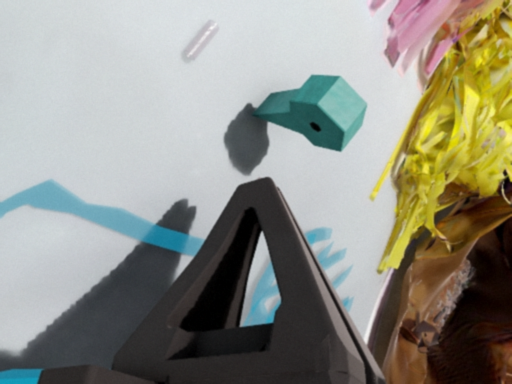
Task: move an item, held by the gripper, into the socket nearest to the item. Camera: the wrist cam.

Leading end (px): (262, 181)
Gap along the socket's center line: 33.0 mm
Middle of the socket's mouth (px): (315, 127)
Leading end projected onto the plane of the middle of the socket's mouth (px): (311, 123)
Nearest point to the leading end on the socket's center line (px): (267, 185)

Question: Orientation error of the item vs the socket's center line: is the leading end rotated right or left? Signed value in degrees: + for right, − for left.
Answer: 7.4
